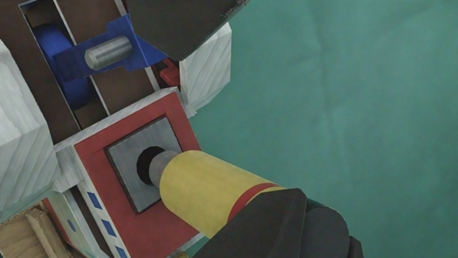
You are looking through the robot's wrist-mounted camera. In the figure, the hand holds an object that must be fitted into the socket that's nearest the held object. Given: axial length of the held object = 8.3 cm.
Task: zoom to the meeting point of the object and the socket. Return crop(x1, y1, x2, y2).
crop(120, 110, 260, 250)
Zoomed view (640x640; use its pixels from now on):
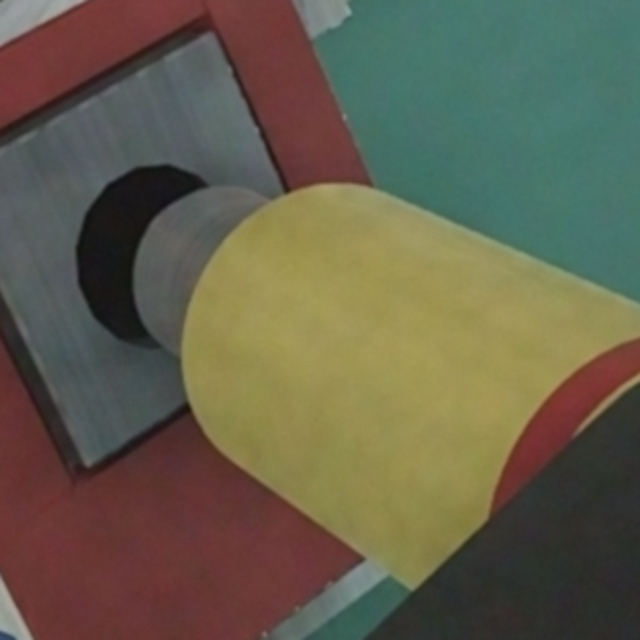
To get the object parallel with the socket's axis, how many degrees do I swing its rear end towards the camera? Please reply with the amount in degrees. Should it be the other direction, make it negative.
-3
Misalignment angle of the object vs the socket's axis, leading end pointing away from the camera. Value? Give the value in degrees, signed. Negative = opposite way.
3
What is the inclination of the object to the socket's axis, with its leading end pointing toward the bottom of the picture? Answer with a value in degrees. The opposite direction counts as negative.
-11
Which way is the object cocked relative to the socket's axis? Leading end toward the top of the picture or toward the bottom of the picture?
up
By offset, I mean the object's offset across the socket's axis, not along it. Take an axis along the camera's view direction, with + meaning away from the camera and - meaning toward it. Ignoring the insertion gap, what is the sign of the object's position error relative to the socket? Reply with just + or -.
+
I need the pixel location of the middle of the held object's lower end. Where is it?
x=201, y=264
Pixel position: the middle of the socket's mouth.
x=158, y=256
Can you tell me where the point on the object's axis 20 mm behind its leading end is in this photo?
x=315, y=329
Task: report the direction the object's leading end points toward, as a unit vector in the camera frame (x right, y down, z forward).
[-0.52, -0.17, 0.84]
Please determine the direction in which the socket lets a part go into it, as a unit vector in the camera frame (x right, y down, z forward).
[-0.59, 0.01, 0.81]
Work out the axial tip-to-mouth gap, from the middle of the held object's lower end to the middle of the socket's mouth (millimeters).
3.7
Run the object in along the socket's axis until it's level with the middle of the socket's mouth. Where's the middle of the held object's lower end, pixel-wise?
x=178, y=262
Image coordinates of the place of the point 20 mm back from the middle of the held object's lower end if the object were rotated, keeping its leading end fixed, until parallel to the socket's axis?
x=335, y=278
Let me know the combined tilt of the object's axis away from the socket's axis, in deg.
11
